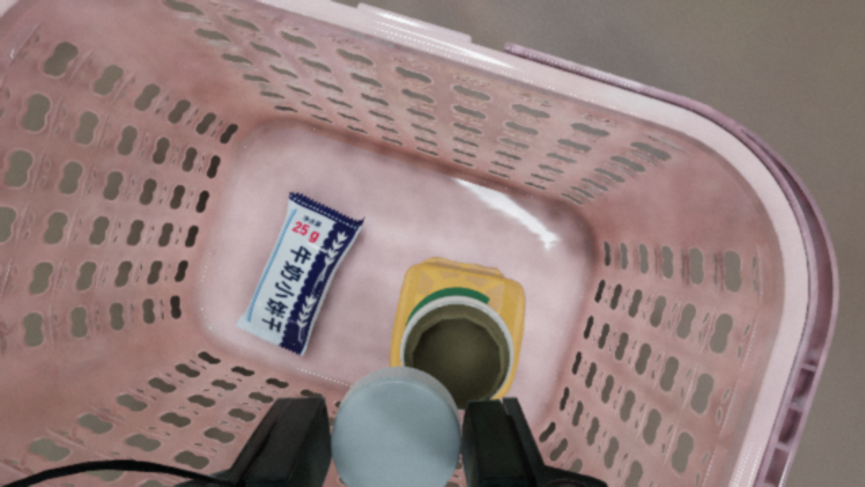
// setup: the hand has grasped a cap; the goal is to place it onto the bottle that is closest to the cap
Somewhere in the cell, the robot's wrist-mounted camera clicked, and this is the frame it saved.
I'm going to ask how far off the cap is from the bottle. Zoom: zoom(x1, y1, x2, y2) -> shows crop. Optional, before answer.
zoom(230, 167, 550, 487)
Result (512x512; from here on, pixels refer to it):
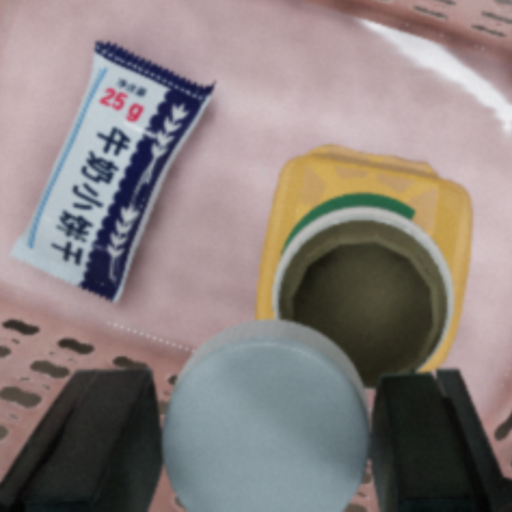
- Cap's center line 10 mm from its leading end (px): (266, 437)
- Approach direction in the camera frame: [0.05, -0.01, 1.00]
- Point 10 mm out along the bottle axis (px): (362, 323)
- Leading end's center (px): (269, 419)
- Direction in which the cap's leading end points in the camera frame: [-0.02, 0.01, 1.00]
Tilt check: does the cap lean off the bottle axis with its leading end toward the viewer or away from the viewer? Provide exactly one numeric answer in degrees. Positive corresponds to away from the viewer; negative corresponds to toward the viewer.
+2
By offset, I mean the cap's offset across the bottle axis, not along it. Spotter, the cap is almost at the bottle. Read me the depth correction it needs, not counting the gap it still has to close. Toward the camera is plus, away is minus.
+20.2 mm
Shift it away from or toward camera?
Toward
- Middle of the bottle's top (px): (362, 312)
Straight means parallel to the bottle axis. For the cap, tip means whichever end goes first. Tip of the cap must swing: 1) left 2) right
2
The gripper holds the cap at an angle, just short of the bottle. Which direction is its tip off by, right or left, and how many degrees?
Left, 4 degrees
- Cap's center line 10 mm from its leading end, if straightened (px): (262, 438)
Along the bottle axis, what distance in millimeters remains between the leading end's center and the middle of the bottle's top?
Unclear from nearly end-on: roughly 4 to 23 mm. A side view would settle it.
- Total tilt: 4°
